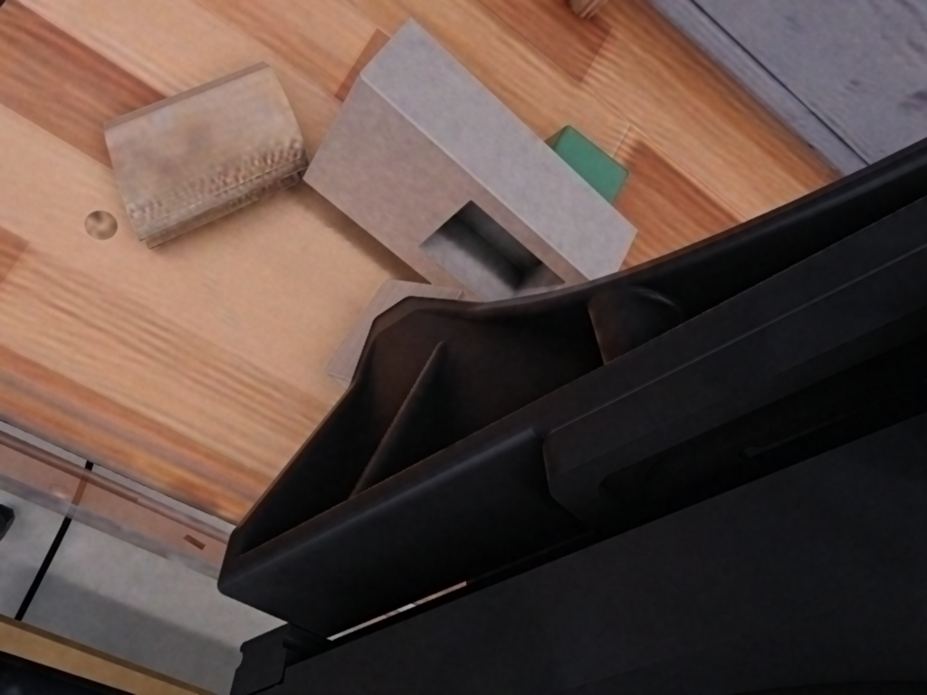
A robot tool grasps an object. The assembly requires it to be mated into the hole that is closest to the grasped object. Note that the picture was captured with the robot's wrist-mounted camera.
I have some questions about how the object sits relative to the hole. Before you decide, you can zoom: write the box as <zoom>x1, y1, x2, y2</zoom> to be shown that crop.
<zoom>350, 120, 630, 400</zoom>
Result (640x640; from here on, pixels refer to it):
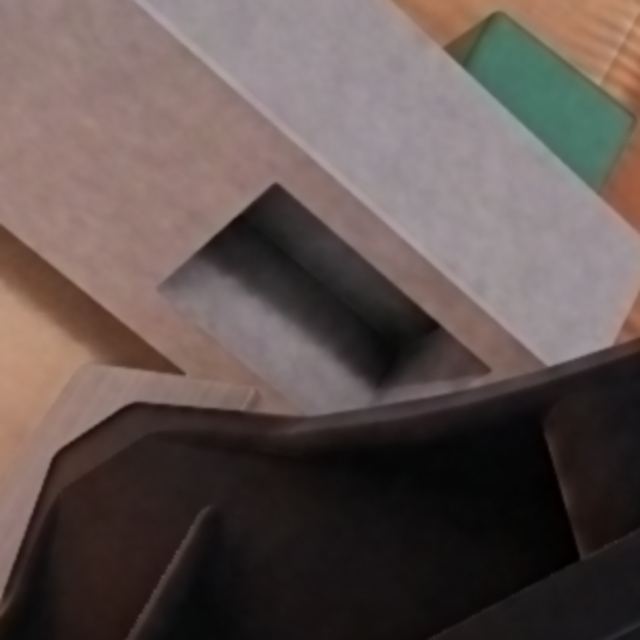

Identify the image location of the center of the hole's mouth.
(314, 327)

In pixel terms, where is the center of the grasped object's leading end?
(241, 453)

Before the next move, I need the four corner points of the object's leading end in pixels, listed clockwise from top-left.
(81, 359), (259, 383), (402, 548), (226, 507)

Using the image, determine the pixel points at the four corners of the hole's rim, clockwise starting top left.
(154, 289), (275, 181), (493, 371), (345, 446)

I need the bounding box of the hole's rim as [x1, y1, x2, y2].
[154, 181, 493, 446]

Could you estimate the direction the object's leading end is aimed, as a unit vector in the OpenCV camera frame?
[0.50, -0.82, 0.29]

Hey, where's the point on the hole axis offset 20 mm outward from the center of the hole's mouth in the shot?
(236, 453)

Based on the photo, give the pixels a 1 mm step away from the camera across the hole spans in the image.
4.7

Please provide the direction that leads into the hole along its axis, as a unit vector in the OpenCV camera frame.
[0.46, -0.77, 0.44]

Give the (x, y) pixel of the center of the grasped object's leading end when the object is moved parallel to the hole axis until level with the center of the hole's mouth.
(322, 321)

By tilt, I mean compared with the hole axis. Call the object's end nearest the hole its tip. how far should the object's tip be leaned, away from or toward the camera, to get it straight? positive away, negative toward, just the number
+9°

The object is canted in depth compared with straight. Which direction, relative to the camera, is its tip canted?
Toward the camera

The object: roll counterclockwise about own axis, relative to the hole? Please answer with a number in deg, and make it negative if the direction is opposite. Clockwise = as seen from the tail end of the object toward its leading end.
-25

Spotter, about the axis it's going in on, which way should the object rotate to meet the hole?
Counterclockwise

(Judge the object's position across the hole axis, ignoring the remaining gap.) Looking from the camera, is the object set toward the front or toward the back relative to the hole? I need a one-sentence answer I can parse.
It is set toward the front.

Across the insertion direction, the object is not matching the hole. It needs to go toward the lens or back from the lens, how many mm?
Back from the lens, 2.0 mm.

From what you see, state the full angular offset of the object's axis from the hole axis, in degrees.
9 degrees
